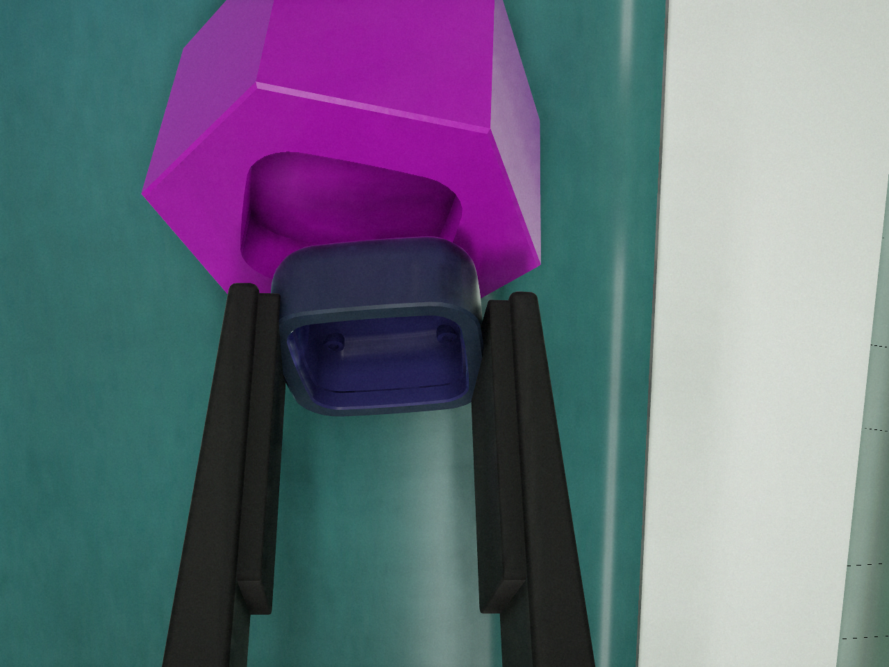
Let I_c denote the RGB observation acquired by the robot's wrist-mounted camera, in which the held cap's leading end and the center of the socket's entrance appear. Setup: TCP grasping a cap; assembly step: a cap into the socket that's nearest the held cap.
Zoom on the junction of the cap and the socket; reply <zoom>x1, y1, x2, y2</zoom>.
<zoom>100, 0, 590, 490</zoom>
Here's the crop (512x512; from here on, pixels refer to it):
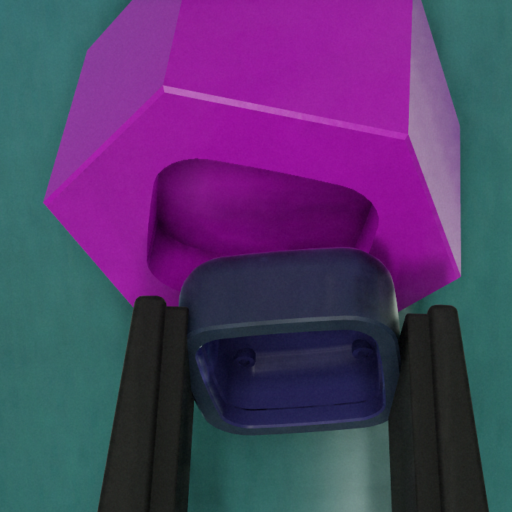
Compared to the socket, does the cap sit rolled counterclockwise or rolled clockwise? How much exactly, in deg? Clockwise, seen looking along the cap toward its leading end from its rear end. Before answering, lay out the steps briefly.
Across its leading end, its midline runs from (209, 304) to (382, 290)
Matched to the socket, that would run from (207, 288) to (380, 306)
So it's rolled about 18° counterclockwise
Answer: Counterclockwise, 18°
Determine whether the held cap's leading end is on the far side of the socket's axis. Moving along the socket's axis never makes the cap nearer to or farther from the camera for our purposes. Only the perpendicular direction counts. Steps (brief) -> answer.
Leading end at (295, 297), socket at (258, 244)
Gap along the axis ≈ 2.9 mm
Pushed straight in, it lands at (296, 282)
Its miss has a component of 33.4 px to the far side
Scale that way ≈ 3.98 px/mm
Offset = 33.4 / 3.98 = 8.4 mm
Answer: Yes
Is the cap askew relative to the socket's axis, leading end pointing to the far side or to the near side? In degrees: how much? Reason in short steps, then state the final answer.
If it were straight, the cap would be seen about 55° from end-on
It's seen about 54° from end-on
Its rear end leans 55 - 54 = 1° to the near side, so its leading end points to the far side
Answer: Far side, 1°
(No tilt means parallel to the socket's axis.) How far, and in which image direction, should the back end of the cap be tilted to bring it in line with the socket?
5° to the left
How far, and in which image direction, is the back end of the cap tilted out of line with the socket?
5° to the right
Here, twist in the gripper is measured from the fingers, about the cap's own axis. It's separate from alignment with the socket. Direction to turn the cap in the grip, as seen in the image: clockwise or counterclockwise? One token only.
clockwise
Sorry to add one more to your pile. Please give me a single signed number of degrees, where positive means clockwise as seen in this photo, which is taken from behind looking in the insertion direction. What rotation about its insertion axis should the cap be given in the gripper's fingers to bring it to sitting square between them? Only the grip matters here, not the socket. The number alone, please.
11
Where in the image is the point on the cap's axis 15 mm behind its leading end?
(294, 380)
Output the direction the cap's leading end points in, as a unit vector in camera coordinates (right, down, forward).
[-0.03, -0.84, 0.54]
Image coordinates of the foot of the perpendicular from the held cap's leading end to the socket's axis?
(256, 259)
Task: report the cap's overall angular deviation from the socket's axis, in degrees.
5°
